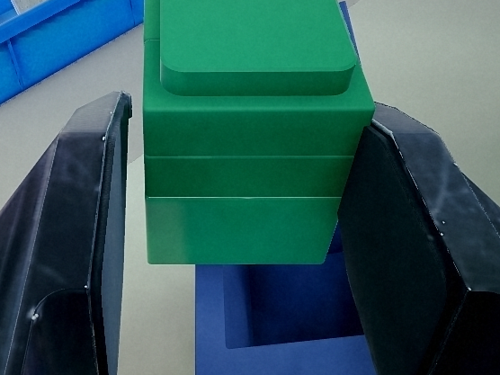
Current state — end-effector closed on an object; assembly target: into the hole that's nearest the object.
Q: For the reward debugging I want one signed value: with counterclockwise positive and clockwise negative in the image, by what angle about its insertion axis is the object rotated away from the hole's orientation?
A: 3°
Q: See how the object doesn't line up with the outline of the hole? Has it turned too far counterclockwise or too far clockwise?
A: counterclockwise
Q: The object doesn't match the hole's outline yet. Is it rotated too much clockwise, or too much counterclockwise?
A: It's rotated too much counterclockwise.
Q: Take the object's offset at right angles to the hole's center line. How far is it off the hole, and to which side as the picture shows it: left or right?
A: 4 mm to the left
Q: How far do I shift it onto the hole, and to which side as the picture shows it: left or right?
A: 4 mm to the right
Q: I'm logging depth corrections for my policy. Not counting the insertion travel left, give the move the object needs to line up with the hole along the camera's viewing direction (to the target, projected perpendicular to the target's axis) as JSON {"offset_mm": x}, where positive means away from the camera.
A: {"offset_mm": -2}
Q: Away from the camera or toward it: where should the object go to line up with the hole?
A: Toward it
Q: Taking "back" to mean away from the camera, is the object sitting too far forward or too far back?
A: too far back
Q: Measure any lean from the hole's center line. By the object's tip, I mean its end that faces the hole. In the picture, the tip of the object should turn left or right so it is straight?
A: right
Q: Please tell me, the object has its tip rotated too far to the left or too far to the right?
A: Too far to the left.
